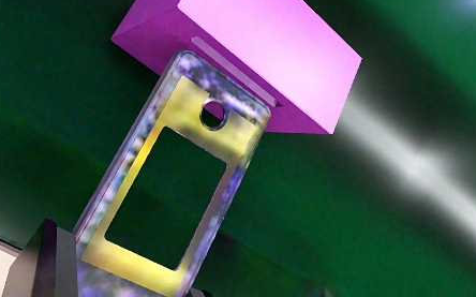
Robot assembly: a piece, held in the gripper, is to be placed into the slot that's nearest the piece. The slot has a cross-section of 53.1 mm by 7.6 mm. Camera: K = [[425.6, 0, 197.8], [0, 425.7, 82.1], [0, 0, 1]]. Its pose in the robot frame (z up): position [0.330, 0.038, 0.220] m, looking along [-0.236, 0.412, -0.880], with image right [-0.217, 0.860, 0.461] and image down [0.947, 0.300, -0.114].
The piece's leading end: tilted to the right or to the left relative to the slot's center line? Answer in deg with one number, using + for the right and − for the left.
0.1
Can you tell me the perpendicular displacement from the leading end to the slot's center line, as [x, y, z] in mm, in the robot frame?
[1.1, 3.8, -1.9]
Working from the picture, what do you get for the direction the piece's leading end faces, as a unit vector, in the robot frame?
[-0.97, 0.25, 0.06]
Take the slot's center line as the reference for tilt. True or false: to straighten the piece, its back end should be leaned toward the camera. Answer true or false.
true
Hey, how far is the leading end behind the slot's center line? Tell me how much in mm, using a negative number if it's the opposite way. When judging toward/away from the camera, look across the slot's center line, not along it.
-3
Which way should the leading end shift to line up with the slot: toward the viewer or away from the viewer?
Away
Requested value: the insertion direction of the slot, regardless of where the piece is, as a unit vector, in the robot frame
[-0.96, 0.28, 0.00]
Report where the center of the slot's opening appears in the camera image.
[238, 74]
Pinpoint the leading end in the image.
[228, 79]
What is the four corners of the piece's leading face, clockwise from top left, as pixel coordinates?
[180, 47], [187, 45], [272, 108], [263, 108]
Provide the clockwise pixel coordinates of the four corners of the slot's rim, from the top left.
[188, 39], [197, 35], [284, 106], [273, 107]
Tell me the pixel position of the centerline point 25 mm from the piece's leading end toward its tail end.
[201, 131]
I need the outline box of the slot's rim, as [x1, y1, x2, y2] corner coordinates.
[188, 35, 284, 107]
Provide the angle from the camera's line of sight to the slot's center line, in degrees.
66.6
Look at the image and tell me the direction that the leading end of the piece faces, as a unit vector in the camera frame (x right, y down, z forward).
[0.45, -0.85, 0.28]
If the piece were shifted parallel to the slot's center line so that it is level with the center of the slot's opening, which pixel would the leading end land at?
[234, 68]
